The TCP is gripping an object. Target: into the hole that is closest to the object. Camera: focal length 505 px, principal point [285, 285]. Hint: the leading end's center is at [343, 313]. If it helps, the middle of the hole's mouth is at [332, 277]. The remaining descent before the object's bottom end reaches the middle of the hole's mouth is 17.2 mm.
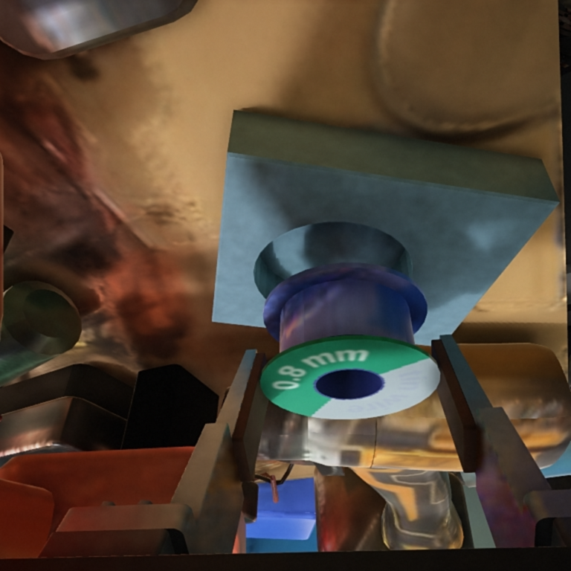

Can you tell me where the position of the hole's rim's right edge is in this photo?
[412, 273]
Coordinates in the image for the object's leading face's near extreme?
[342, 262]
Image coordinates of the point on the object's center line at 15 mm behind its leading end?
[346, 351]
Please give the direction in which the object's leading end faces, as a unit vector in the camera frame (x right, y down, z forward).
[0.01, -0.80, 0.60]
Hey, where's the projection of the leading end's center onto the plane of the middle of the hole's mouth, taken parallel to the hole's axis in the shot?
[341, 275]
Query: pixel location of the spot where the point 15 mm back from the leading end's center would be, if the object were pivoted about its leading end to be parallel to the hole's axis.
[345, 351]
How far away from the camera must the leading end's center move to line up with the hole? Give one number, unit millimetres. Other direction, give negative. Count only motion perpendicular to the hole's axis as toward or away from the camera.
0.9
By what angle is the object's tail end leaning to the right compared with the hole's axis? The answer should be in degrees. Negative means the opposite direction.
1
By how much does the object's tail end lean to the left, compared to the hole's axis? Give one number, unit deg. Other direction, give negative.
-1
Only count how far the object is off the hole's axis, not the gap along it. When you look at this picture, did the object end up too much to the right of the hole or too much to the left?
right
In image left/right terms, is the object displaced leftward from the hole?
No
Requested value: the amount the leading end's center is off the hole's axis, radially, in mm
3.7 mm
